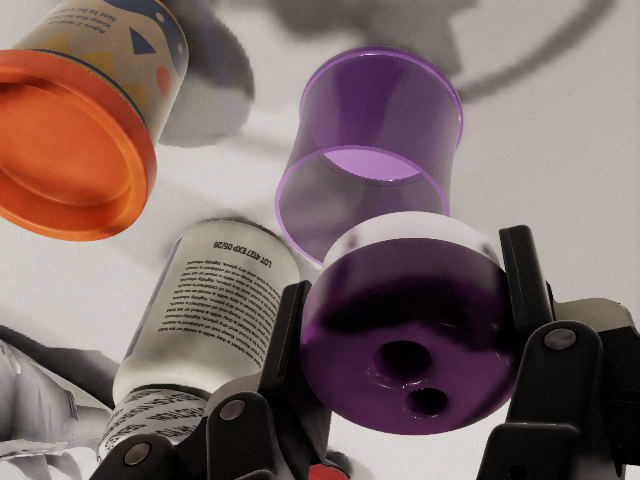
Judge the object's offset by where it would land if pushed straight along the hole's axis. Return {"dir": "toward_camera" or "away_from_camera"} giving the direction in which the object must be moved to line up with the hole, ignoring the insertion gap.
{"dir": "away_from_camera"}
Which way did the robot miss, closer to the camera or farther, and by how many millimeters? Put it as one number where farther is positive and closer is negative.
-2.9 mm
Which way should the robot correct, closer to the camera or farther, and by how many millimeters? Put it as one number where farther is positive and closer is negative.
+2.9 mm
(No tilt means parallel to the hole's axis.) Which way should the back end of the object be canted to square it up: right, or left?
It should be canted left.
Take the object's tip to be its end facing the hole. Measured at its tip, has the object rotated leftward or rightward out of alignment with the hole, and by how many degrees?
Leftward, 6°
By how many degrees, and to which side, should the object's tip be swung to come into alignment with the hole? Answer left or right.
6 degrees, right
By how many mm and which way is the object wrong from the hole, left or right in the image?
13.8 mm right
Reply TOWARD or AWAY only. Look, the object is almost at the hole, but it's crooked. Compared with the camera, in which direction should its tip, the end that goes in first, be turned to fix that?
TOWARD
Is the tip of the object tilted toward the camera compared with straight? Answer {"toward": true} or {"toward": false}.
{"toward": false}
